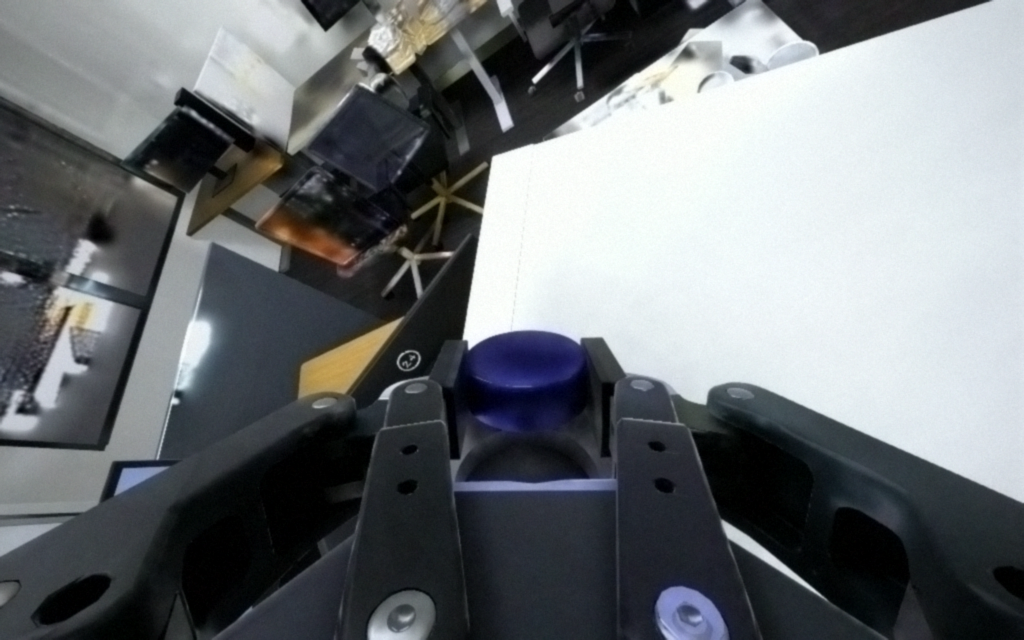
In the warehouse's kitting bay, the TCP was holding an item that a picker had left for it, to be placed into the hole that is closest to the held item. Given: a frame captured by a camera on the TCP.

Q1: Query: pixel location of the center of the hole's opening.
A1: (527, 483)
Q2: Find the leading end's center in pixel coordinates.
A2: (526, 395)
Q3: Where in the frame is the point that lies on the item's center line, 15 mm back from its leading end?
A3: (525, 356)
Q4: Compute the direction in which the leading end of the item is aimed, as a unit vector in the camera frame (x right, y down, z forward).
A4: [0.04, 0.92, 0.40]
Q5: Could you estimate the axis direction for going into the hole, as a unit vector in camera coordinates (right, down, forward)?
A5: [0.04, 0.81, 0.58]
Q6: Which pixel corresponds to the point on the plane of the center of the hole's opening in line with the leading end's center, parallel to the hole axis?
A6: (526, 407)
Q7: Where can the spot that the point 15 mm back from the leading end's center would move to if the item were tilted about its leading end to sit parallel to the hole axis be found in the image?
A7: (525, 362)
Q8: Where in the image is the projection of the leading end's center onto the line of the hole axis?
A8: (526, 471)
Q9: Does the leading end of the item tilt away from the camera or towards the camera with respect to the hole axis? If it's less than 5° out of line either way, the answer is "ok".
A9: towards
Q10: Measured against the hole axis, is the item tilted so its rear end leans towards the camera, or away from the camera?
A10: away
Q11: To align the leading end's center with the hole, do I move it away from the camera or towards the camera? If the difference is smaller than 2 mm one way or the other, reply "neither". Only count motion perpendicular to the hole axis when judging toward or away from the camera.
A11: towards
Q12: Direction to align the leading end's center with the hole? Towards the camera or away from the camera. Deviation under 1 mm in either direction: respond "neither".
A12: towards
